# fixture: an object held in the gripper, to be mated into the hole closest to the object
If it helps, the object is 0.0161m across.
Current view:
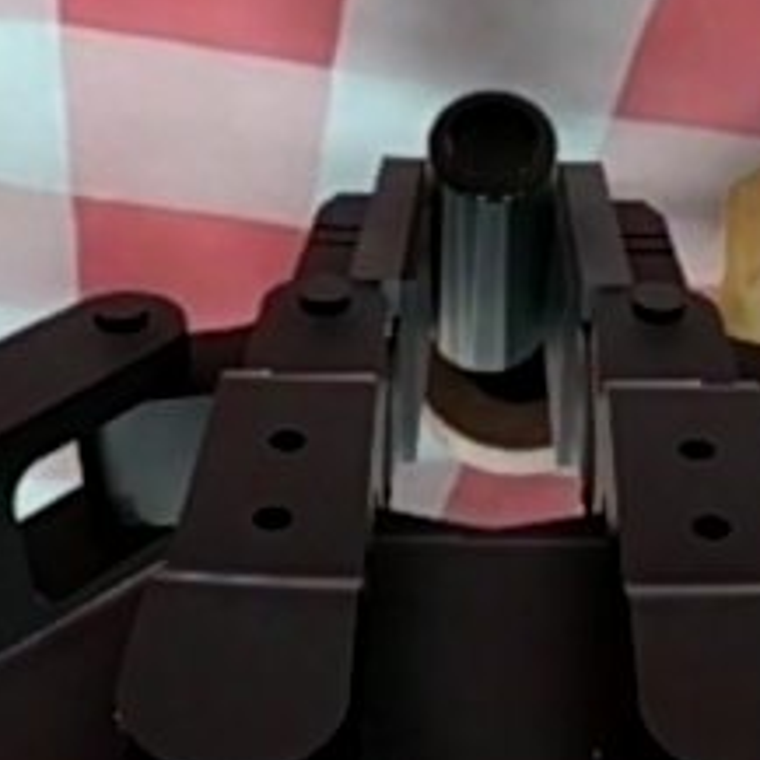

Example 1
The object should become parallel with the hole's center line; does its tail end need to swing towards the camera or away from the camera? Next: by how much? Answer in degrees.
Towards, 8 deg

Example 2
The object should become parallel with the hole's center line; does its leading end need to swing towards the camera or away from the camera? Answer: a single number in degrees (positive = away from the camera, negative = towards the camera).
8
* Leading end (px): (487, 317)
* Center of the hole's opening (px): (519, 343)
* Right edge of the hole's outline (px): (580, 348)
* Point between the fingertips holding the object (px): (490, 252)
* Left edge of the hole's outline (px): (457, 338)
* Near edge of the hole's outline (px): (514, 402)
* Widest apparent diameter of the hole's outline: 124 px
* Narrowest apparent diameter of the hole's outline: 116 px
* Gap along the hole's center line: 15.2 mm
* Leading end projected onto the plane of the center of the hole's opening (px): (486, 347)
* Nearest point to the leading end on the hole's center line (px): (523, 313)
